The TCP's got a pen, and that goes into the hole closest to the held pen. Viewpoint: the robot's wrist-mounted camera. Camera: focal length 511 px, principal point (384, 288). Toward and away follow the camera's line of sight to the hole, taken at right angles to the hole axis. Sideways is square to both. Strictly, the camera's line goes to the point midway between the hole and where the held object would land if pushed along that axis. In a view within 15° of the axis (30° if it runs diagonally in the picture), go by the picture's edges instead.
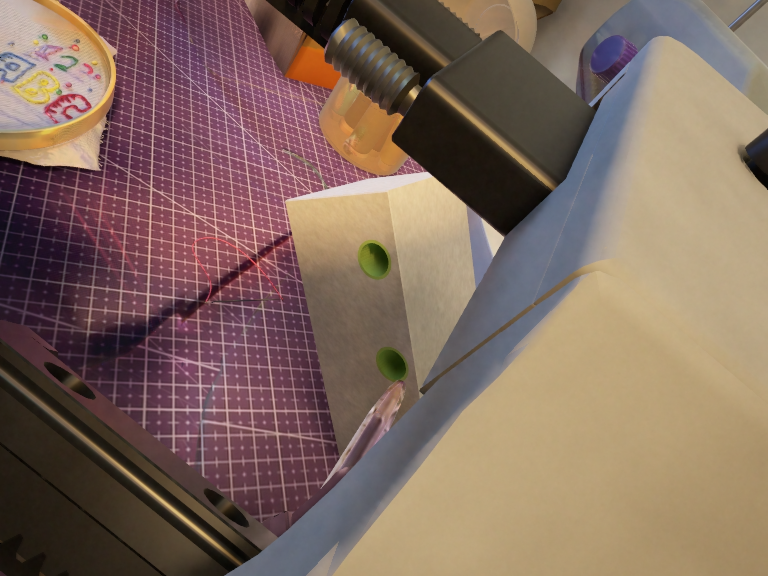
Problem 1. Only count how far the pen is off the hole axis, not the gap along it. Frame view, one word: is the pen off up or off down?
down
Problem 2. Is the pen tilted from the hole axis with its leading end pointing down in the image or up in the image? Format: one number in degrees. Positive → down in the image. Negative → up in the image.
-15
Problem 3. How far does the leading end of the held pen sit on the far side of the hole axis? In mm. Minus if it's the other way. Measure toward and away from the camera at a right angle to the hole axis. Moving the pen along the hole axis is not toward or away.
-2.2
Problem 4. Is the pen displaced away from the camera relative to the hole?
No
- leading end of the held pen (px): (402, 381)
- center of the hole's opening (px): (391, 364)
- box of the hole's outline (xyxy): [378, 349, 405, 379]
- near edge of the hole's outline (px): (401, 356)
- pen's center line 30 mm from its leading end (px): (361, 450)
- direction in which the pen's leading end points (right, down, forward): [0.44, -0.56, 0.71]
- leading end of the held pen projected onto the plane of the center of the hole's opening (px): (407, 377)
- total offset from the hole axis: 7.1 mm
